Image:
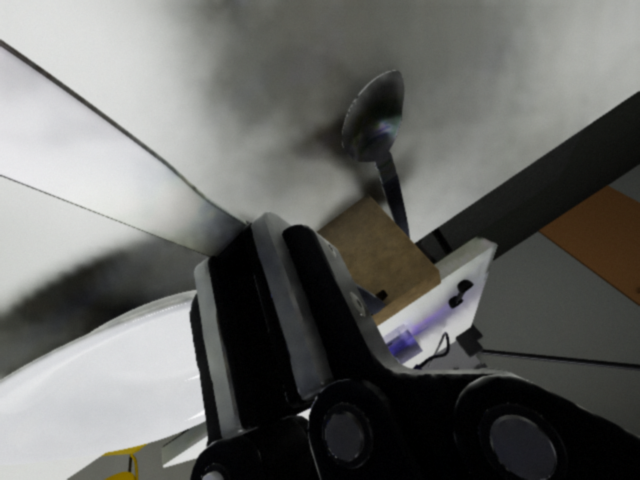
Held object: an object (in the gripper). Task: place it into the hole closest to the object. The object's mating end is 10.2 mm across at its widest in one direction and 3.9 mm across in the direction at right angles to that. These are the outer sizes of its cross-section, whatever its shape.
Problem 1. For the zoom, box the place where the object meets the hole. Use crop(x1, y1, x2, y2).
crop(330, 250, 430, 350)
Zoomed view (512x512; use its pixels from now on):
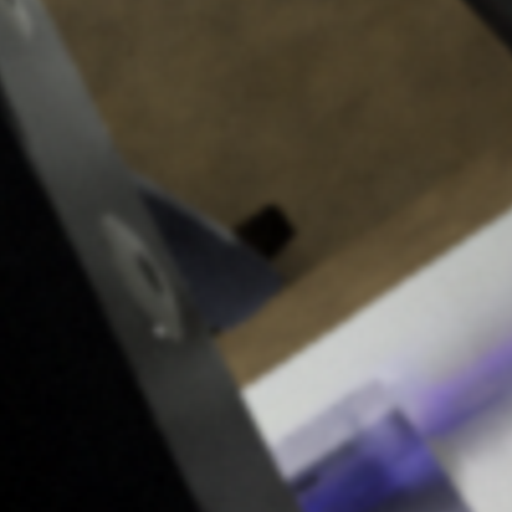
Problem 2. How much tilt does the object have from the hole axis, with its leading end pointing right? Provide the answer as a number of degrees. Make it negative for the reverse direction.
+4
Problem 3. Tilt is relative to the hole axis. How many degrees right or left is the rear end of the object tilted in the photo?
4° left.
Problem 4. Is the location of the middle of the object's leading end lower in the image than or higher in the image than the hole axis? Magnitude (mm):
Lower, 6.1 mm
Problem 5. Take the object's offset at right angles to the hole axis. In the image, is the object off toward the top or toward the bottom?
Bottom
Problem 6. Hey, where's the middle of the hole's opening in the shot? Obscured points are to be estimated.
(246, 248)
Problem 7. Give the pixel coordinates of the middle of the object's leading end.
(252, 299)
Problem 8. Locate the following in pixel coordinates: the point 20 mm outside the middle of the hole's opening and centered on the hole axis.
(201, 200)
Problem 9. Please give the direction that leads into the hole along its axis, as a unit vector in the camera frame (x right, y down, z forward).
[0.41, 0.43, 0.81]
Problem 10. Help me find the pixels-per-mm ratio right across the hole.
8.5
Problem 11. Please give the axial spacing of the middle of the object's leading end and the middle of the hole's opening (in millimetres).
0.4 mm
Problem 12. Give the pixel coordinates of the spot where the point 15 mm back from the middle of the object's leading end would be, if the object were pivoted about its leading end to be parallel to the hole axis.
(219, 268)
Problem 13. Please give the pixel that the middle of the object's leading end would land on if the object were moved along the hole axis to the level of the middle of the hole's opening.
(253, 300)
